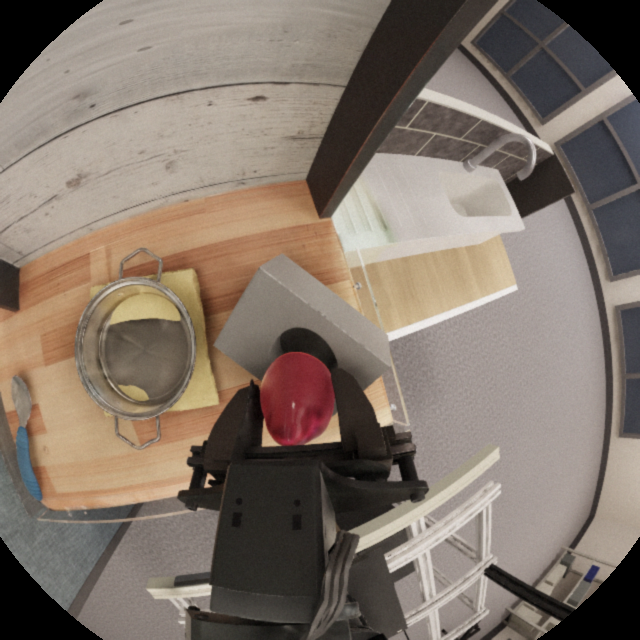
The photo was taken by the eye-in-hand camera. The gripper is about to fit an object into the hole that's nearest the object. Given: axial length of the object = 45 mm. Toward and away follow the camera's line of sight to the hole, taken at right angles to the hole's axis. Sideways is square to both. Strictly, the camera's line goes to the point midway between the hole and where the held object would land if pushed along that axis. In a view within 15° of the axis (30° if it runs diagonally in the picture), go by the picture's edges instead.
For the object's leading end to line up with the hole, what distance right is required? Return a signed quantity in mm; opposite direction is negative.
-2

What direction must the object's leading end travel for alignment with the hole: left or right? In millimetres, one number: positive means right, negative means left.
-2

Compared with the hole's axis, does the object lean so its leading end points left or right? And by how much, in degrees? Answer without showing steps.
left, 13.5 degrees

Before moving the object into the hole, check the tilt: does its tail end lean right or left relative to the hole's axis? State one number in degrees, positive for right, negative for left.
13.5

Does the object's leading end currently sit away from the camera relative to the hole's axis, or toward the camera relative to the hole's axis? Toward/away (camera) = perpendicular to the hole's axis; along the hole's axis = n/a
away

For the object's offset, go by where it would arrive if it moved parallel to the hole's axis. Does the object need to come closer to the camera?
Yes.

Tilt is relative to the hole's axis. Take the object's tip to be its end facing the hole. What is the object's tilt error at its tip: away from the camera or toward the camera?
The tip is off by 2.1° toward the camera.
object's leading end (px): (297, 381)
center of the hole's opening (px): (301, 362)
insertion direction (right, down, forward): [0.17, -0.41, 0.90]
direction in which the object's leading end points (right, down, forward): [-0.03, -0.52, 0.86]
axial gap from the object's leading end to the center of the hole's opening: 11 mm
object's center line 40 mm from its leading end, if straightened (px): (276, 433)
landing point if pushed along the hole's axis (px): (302, 371)
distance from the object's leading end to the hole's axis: 6 mm
